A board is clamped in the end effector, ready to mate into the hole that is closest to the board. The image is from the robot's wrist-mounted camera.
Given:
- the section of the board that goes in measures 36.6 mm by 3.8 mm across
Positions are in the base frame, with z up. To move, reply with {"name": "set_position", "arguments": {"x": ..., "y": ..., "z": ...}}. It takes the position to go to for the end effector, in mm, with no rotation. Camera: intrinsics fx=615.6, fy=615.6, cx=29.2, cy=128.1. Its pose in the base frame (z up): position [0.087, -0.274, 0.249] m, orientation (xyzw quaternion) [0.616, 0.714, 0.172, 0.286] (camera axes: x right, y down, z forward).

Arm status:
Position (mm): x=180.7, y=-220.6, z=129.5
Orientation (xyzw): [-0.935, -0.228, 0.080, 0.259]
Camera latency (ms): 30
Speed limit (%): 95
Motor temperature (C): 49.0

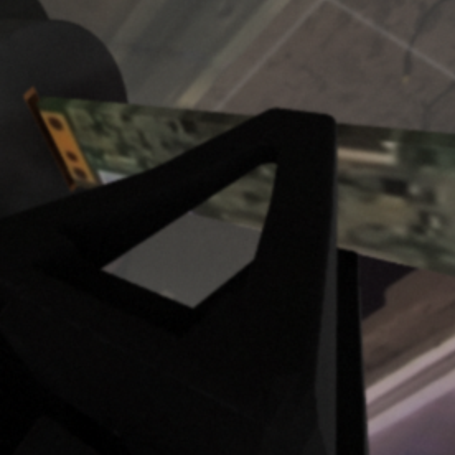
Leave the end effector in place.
{"name": "set_position", "arguments": {"x": 180.7, "y": -220.6, "z": 129.5}}
